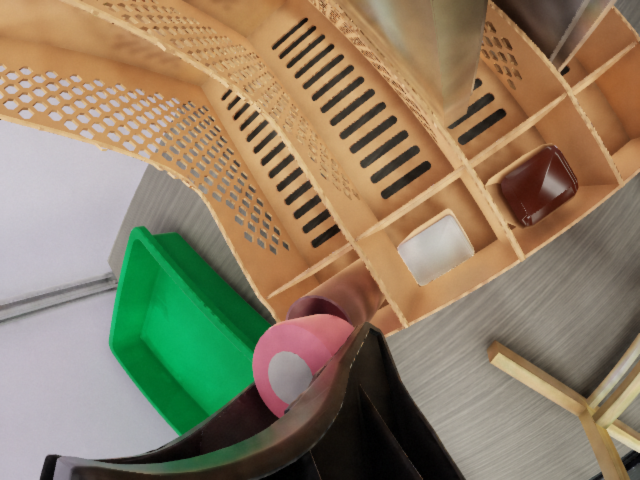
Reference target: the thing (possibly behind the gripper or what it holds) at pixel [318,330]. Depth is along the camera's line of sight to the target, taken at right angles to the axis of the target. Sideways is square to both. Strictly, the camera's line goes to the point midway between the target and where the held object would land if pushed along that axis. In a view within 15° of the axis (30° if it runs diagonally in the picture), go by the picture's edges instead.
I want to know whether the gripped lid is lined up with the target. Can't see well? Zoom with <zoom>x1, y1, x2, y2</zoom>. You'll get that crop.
<zoom>190, 240, 430, 480</zoom>
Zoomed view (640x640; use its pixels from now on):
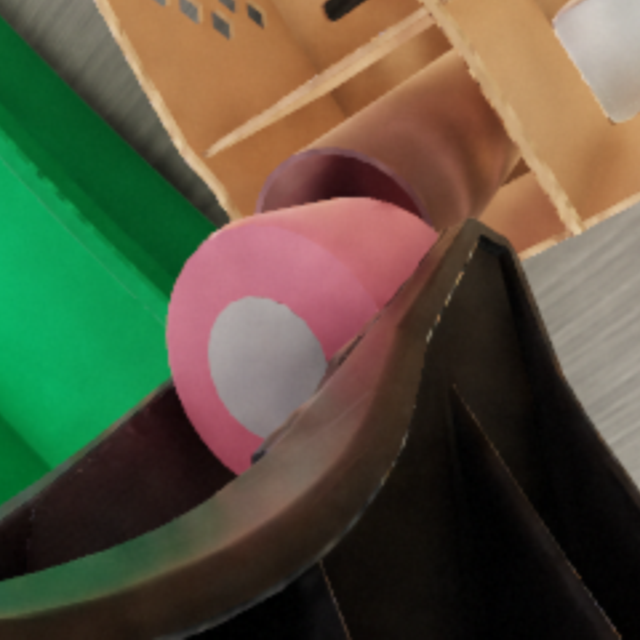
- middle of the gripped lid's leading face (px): (362, 328)
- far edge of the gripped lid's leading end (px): (288, 398)
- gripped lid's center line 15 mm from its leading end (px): (308, 352)
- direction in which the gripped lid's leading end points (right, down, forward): [0.55, 0.08, 0.83]
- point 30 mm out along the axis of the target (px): (272, 306)
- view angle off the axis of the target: 34.1°
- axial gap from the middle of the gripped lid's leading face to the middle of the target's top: 33 mm
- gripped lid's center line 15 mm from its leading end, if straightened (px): (323, 375)
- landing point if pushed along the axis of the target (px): (425, 249)
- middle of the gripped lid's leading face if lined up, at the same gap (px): (265, 313)
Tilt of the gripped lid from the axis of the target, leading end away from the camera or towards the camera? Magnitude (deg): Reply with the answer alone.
3.2° away
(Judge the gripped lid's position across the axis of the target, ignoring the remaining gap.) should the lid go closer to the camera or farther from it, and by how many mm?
farther from the camera, 12 mm
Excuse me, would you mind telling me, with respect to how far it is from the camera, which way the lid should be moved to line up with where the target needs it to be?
Farther from the camera
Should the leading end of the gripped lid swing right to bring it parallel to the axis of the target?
no
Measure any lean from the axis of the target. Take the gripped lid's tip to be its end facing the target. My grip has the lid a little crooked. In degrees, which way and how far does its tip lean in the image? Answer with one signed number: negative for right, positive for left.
-15.5°
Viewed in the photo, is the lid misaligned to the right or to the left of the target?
Right
